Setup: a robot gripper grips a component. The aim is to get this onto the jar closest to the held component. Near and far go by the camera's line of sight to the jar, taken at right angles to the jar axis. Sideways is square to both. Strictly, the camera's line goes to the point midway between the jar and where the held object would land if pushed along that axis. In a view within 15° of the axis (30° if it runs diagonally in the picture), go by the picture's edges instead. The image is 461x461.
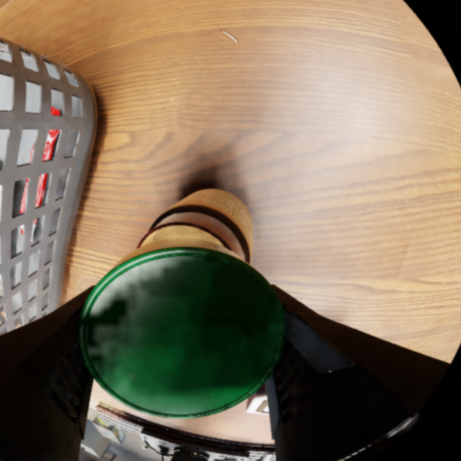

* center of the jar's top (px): (184, 275)
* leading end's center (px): (181, 323)
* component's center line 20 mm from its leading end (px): (183, 351)
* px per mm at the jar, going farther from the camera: 1.6
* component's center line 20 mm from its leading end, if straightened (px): (162, 360)
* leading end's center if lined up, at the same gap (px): (155, 319)
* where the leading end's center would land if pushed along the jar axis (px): (204, 276)
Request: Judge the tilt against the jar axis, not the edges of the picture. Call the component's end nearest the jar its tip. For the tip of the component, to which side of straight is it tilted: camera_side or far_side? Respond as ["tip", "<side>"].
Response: ["tip", "far_side"]
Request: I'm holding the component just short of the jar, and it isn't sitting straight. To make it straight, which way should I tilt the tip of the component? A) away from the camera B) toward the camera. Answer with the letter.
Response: B
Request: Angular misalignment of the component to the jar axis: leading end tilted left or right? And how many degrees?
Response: left, 11°
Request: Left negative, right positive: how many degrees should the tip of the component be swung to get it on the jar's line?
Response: 11°
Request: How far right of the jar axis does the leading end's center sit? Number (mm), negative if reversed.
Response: +9.6
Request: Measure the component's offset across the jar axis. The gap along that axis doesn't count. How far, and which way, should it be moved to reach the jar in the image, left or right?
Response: 9.6 mm left
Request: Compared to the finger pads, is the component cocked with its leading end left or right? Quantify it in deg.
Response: 0°
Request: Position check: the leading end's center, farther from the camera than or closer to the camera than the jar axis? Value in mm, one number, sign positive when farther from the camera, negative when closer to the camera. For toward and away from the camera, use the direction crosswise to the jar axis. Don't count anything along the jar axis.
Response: -5.2
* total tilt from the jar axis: 25°
